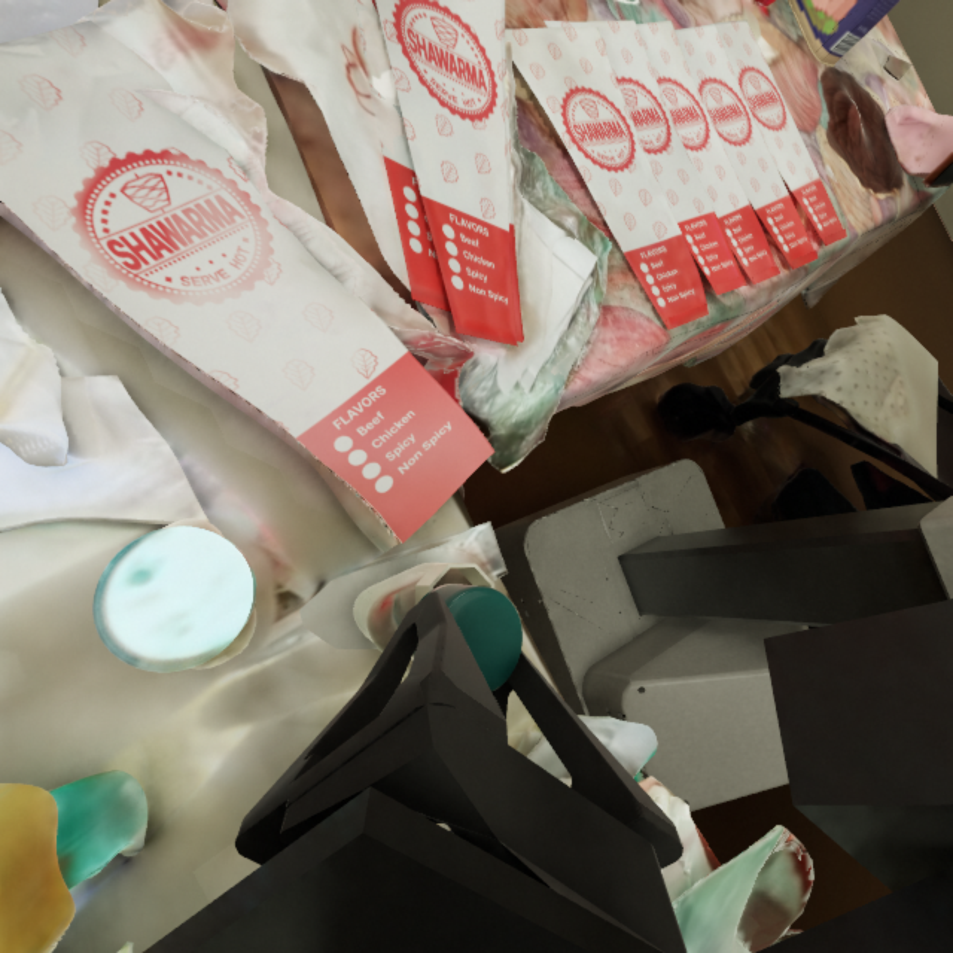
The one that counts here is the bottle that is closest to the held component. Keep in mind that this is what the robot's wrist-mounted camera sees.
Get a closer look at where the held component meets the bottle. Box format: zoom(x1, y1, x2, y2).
zoom(300, 530, 550, 780)
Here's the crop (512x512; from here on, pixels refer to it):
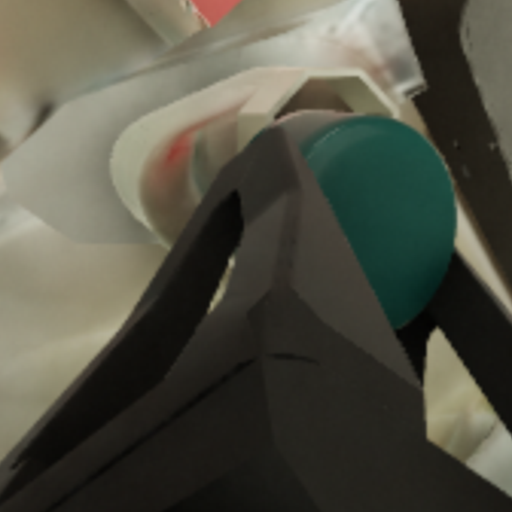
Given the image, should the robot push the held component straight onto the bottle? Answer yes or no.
No. Tilt the held component's tail end 2.1° toward the top of the picture and 7.4° nearer to the camera, pivoting on its leading end. Move the held component 12.4 mm toward the top of the picture and 5.2 mm further from the camera. Then push it straight on.
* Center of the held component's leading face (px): (311,209)
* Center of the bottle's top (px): (335,142)
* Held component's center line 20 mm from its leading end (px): (369,225)
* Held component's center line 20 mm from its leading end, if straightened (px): (356,218)
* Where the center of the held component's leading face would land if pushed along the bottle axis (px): (301,207)
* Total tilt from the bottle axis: 7.7°
